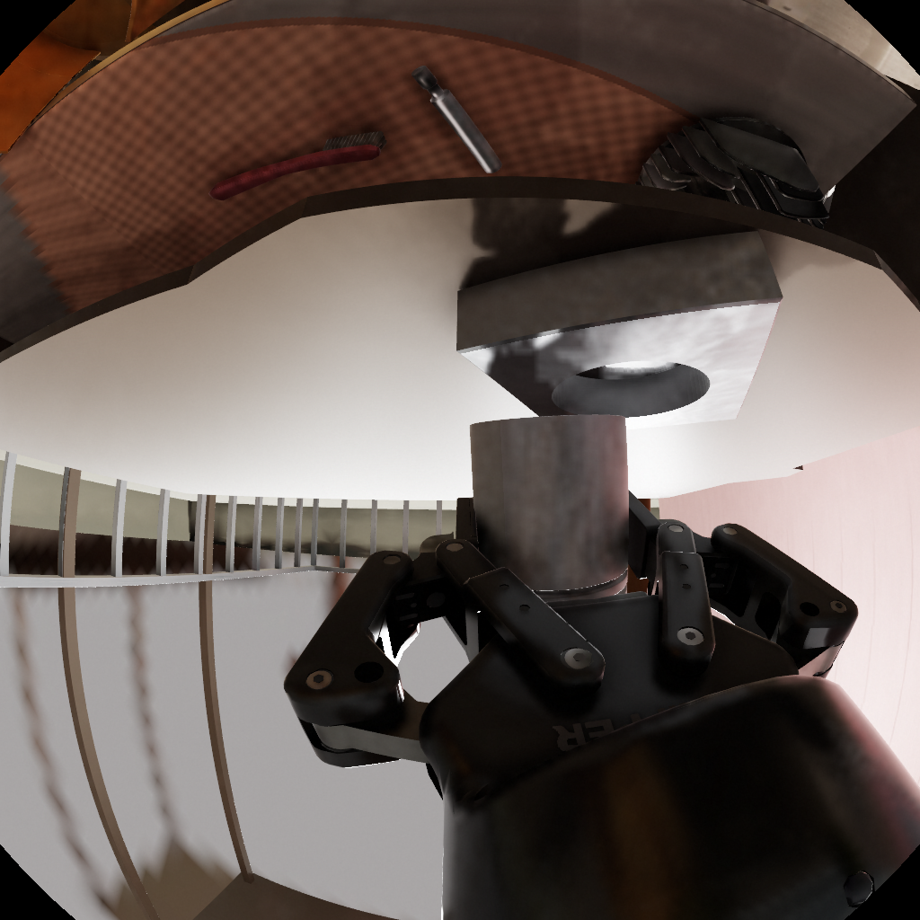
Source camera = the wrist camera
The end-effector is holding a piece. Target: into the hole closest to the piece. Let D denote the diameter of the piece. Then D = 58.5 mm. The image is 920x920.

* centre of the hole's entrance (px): [631, 394]
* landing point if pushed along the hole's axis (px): [546, 401]
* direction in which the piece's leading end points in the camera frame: [-0.05, -1.00, -0.03]
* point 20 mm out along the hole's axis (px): [636, 447]
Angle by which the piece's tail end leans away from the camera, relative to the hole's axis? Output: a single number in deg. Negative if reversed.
13
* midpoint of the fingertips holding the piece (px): [542, 510]
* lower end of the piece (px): [547, 421]
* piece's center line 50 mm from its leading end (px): [552, 552]
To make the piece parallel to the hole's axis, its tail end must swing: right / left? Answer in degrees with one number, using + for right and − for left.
0
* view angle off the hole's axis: 71 degrees
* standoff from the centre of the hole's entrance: 0.77 cm
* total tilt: 13 degrees
